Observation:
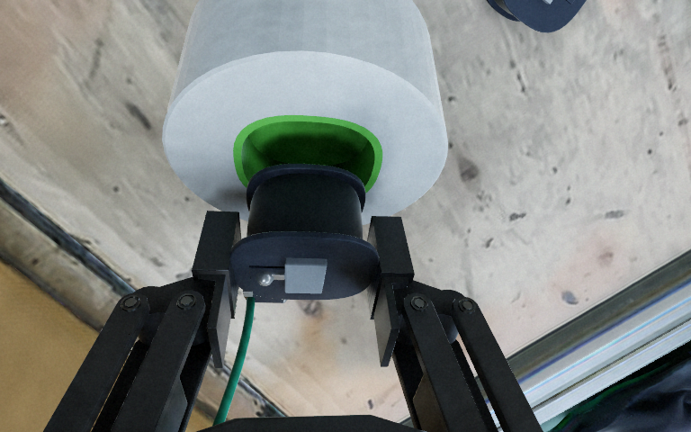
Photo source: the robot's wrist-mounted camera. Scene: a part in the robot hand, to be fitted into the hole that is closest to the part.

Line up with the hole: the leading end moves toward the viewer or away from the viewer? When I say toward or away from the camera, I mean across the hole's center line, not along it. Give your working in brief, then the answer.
Leading end at [306, 199], hole at [308, 166]
Gap along the axis ≈ 3.1 mm
Pushed straight in, it lands at [306, 190]
Its miss has a component of 23.5 px away from the viewer
Scale that way ≈ 2.21 px/mm
Offset = 23.5 / 2.21 = 10.6 mm
=> Toward
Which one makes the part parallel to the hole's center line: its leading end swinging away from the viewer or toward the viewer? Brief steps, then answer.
Leading end at [306, 199]
50 mm back along its center line: [301, 399]
If it were straight, that would be at [299, 400]
The difference has a component of 1.1 px toward the viewer
At about 0.7 px/mm, that's 1.1 / 0.7 = 1.6 mm
Its back end leans asin(1.6 / 50) = 2° that way, so its leading end points away from the viewer
=> Toward
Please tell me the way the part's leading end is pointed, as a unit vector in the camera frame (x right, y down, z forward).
[-0.03, -0.85, 0.53]
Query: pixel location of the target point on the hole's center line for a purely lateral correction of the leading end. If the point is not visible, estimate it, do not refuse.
[308, 176]
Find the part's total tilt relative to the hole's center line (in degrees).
2°
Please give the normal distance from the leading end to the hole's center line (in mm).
10.6 mm
